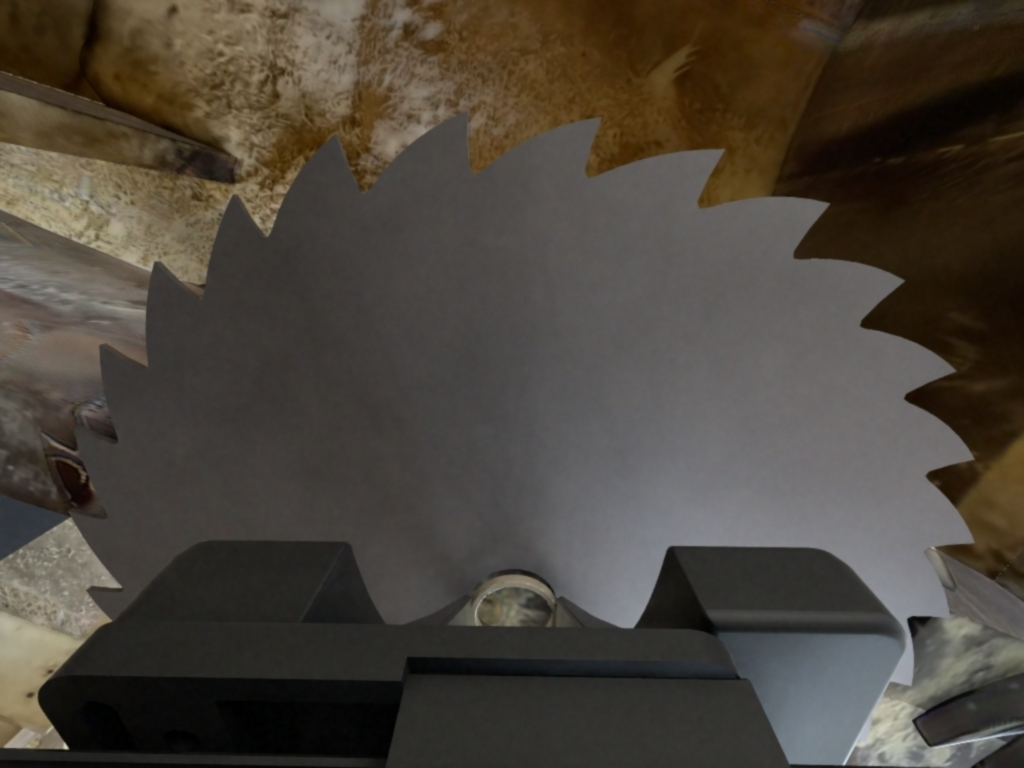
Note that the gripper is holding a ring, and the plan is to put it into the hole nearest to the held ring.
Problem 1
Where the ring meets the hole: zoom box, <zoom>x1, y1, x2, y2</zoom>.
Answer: <zoom>450, 520, 620, 690</zoom>
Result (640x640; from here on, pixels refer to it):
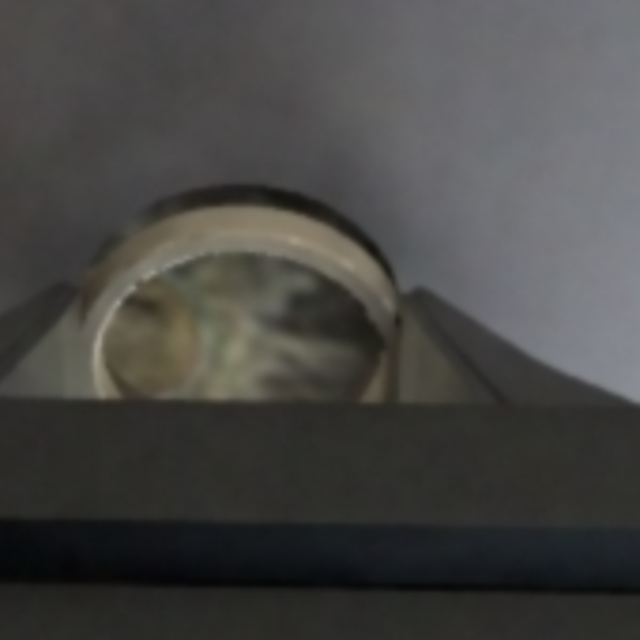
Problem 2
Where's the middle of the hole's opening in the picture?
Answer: [240, 316]
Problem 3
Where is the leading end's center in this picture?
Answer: [240, 340]
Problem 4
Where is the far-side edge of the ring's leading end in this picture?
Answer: [239, 468]
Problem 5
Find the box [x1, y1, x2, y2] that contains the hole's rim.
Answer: [79, 185, 400, 439]
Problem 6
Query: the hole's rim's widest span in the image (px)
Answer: 322 px
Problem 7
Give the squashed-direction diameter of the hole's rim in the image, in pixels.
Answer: 255 px
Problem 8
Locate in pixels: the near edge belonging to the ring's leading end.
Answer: [242, 204]
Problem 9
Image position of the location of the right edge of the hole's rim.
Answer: [402, 319]
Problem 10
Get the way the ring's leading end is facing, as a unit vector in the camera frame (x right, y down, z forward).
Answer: [0.02, -0.31, 0.95]
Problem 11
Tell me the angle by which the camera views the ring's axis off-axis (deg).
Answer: 45 degrees
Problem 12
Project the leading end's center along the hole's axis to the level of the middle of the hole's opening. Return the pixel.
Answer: [241, 299]
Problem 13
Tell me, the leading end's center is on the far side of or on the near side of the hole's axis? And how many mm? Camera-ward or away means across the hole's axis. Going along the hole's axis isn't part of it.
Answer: near side, 2.0 mm
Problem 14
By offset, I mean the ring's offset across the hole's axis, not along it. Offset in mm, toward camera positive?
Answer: 2.0 mm
